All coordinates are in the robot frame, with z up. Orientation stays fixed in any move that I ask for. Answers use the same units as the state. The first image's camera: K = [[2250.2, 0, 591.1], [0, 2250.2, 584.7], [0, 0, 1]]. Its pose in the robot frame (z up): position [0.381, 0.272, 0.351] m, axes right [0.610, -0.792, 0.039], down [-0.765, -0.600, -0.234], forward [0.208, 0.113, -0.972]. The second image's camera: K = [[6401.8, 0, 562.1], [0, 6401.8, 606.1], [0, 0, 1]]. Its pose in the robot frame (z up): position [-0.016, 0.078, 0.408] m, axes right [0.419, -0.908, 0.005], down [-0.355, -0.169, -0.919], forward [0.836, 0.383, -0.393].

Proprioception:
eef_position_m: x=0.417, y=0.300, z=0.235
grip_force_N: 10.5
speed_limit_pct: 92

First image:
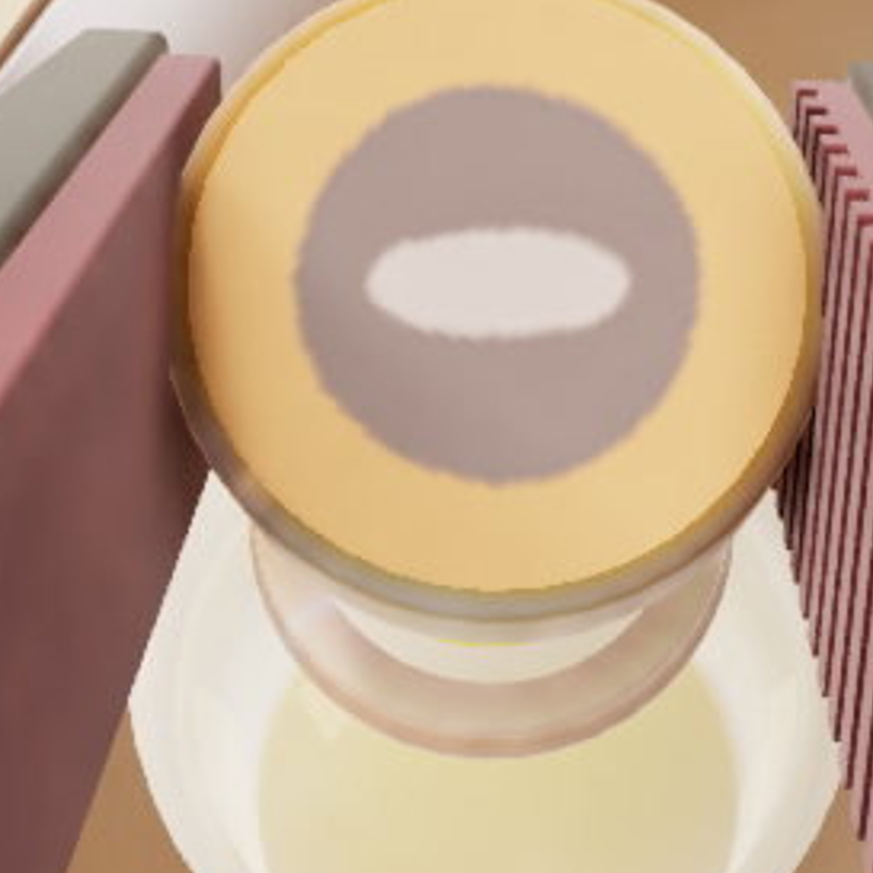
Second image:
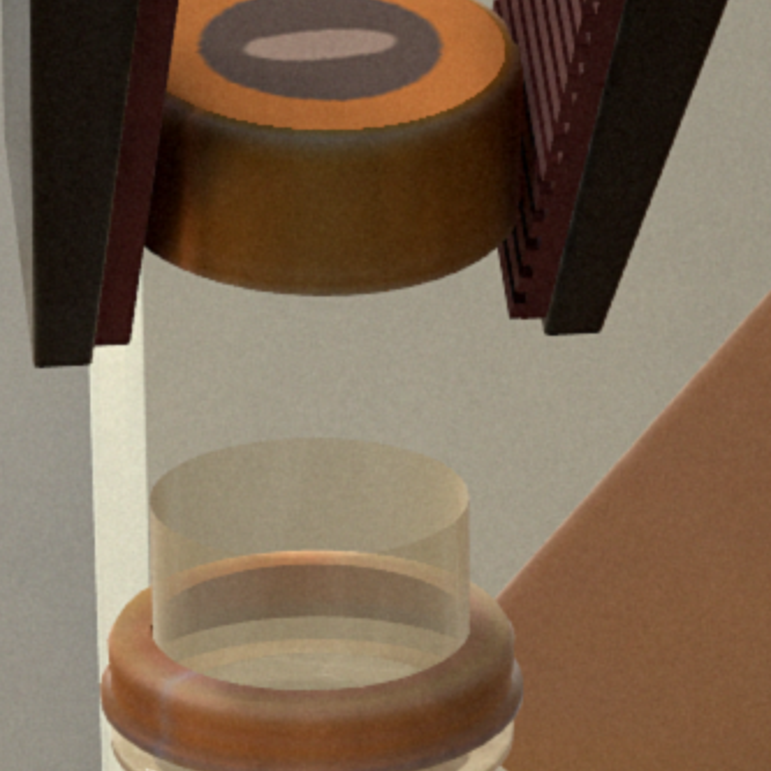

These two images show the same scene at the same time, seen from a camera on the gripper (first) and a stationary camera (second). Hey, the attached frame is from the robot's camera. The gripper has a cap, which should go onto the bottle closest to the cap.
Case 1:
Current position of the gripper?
x=0.417, y=0.300, z=0.235
